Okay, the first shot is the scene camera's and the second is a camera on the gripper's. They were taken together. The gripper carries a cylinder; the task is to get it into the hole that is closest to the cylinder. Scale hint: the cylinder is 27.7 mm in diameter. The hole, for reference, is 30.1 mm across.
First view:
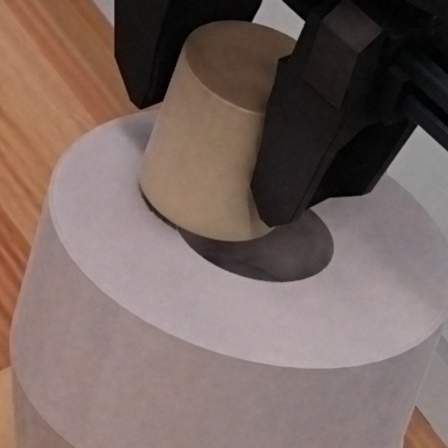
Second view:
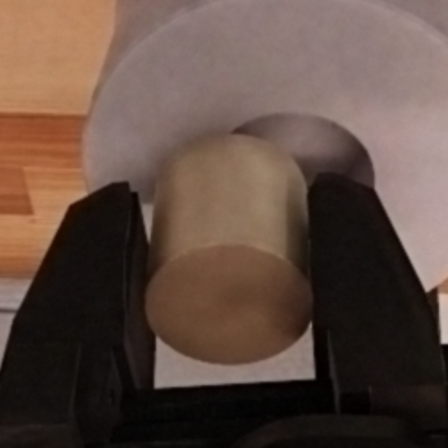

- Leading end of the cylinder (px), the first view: (210, 192)
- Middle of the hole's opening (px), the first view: (254, 230)
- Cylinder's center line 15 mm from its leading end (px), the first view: (234, 130)
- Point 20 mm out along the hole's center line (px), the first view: (282, 142)
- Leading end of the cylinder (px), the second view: (231, 195)
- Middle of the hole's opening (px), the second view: (291, 181)
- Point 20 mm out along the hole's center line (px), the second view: (287, 255)
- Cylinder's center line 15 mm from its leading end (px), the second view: (230, 249)
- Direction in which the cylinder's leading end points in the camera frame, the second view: [0.00, -0.67, 0.74]
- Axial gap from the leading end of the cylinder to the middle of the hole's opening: 1 mm
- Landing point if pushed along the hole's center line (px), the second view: (231, 190)
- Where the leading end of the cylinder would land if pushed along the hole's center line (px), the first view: (208, 198)

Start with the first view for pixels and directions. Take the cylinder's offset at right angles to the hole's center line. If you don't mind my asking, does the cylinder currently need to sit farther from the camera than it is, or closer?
closer

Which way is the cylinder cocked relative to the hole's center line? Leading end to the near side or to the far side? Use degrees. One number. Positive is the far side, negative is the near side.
2

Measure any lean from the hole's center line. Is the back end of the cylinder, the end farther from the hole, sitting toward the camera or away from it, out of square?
Toward the camera

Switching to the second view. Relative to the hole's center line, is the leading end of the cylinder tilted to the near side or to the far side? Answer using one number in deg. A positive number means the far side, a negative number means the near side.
1

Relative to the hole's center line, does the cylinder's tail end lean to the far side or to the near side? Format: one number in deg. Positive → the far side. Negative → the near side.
-1

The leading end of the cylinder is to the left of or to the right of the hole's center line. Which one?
Left

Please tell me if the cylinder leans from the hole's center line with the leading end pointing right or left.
Left
